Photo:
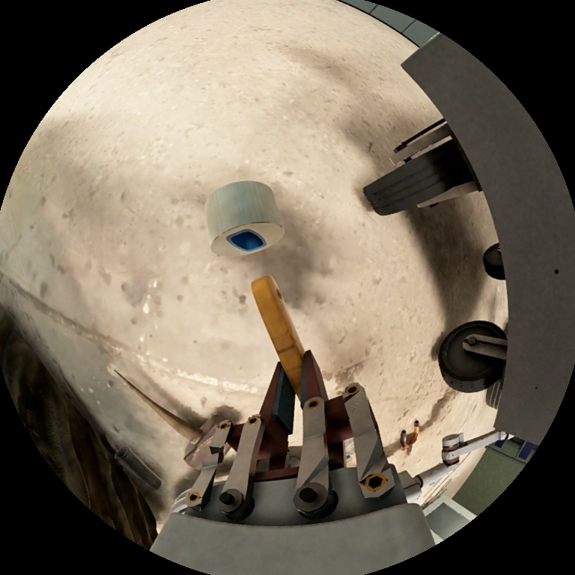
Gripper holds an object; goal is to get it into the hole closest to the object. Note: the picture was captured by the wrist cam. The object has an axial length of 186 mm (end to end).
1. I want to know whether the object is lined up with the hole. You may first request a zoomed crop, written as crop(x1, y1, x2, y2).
crop(160, 220, 370, 430)
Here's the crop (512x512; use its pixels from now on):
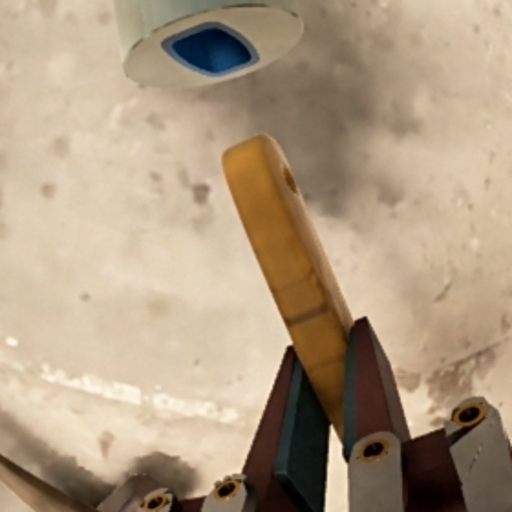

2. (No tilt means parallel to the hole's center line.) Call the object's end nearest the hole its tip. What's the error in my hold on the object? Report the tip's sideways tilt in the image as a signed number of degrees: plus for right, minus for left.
-6°

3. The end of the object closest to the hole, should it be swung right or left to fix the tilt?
It should be swung right.
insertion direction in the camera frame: [-0.27, -0.96, 0.13]
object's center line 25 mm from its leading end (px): (276, 213)
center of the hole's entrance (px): (214, 52)
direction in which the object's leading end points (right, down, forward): [-0.38, -0.89, 0.25]
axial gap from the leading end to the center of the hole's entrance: 33.7 mm
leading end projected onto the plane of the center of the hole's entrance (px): (225, 51)
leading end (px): (248, 144)

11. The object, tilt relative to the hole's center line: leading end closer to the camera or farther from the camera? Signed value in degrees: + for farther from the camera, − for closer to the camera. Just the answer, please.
+8

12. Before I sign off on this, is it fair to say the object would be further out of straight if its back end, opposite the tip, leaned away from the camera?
No
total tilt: 10 degrees
